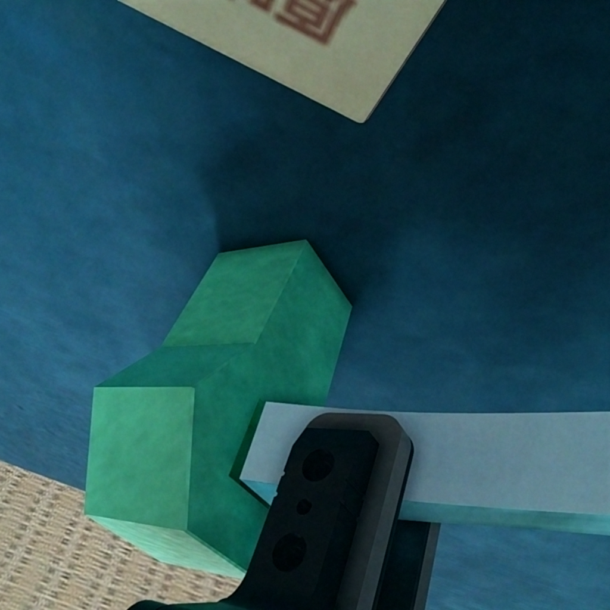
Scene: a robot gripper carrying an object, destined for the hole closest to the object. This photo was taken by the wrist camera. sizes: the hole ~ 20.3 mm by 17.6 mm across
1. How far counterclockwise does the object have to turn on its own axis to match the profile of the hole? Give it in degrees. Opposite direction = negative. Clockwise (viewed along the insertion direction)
0
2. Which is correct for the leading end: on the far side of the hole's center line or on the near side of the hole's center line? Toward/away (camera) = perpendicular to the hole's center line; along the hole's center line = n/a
Near side
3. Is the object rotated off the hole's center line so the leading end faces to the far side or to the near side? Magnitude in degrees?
2° to the near side
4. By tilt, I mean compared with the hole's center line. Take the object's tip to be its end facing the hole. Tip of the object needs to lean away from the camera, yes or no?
Yes
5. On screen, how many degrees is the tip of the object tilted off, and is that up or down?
2°, down
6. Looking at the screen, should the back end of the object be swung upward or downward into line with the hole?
downward
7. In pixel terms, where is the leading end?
[271, 456]
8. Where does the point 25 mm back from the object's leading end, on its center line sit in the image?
[369, 459]
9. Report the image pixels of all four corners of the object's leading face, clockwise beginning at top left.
[266, 401], [299, 436], [276, 510], [239, 478]
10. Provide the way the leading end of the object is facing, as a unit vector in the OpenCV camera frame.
[-0.85, 0.10, 0.52]
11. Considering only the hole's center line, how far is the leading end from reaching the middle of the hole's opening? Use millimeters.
6 mm
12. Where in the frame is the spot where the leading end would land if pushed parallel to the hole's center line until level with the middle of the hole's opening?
[251, 454]
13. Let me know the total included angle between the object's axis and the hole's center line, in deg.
3
